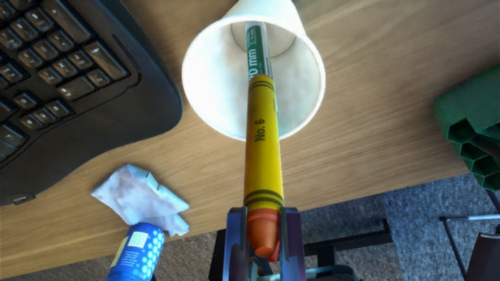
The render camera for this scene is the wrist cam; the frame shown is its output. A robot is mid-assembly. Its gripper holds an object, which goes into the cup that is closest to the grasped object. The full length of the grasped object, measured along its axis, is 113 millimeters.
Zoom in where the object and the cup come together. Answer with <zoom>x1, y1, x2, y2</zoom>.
<zoom>160, 0, 400, 240</zoom>
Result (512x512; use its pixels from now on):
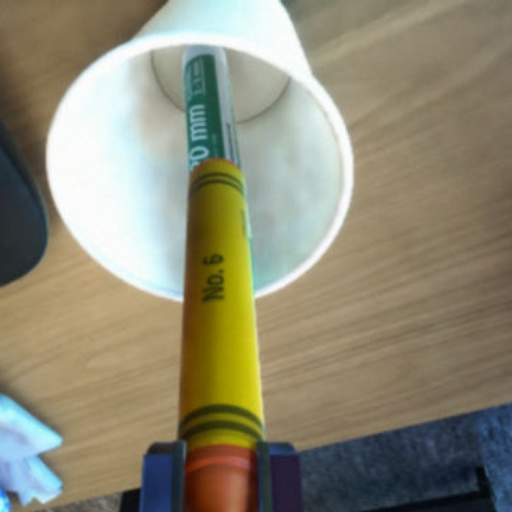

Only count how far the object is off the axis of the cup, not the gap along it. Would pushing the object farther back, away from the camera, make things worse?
No

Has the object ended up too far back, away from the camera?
No

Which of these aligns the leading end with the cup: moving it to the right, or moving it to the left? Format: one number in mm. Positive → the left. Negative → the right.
4.9

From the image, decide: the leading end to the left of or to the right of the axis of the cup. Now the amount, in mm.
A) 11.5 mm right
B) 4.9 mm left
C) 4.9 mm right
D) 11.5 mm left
C

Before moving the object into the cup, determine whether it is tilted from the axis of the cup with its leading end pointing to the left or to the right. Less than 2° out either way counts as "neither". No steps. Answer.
left

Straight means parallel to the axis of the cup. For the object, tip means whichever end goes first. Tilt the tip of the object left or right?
Right
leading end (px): x=216, y=181
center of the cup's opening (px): x=198, y=186
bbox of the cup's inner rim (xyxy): [58, 44, 341, 296]
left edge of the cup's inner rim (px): x=57, y=159
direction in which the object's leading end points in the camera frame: [0.02, -0.63, 0.77]
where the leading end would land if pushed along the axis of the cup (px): x=217, y=176
